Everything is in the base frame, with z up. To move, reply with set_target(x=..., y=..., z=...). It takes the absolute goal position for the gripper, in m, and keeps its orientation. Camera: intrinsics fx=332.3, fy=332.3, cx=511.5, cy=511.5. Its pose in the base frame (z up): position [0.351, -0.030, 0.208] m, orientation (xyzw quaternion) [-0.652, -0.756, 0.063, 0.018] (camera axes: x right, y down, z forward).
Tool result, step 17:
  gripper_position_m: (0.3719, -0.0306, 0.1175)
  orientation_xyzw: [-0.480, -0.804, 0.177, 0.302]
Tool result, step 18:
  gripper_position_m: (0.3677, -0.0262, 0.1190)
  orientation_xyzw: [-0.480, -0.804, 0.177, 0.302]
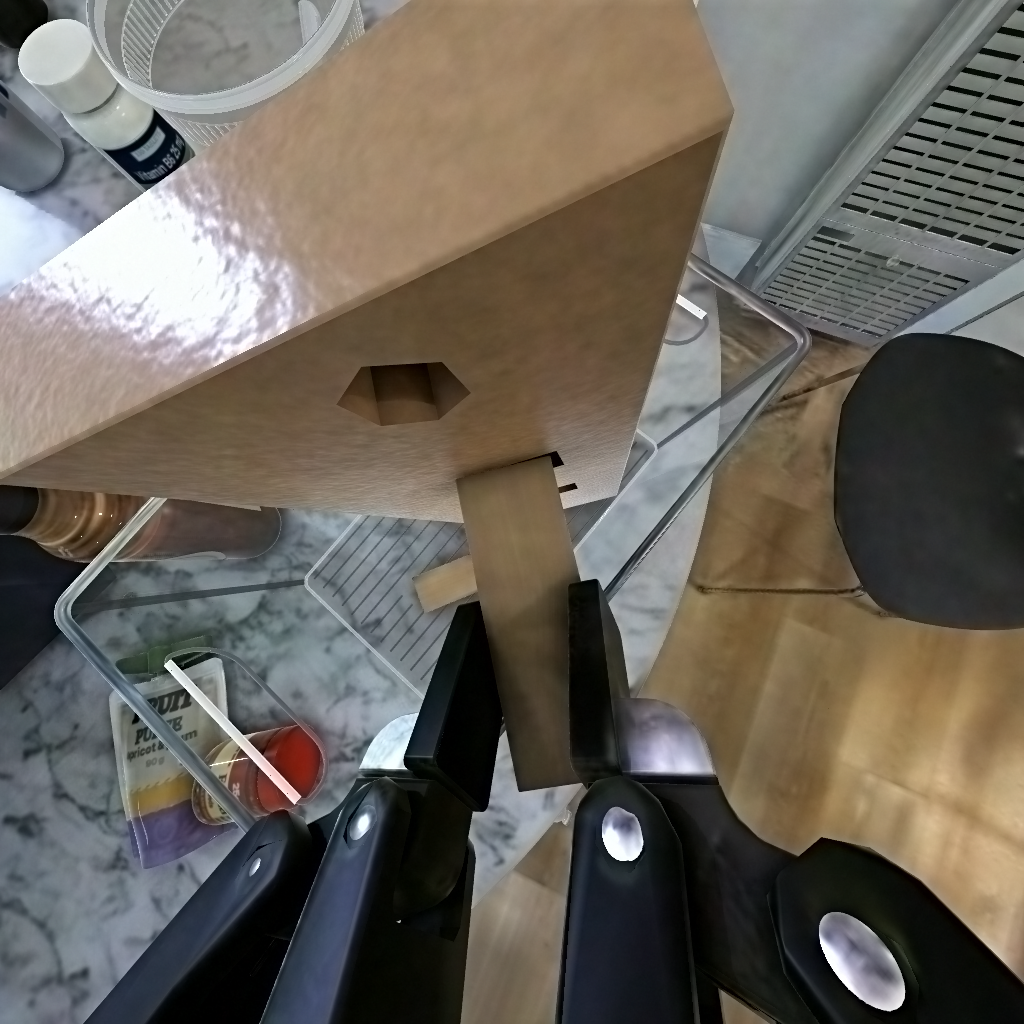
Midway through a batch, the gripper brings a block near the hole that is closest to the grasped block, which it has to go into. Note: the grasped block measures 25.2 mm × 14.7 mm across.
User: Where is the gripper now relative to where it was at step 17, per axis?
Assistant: (-0.0042, 0.0044, 0.0015)
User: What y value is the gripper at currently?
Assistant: -0.0262 m
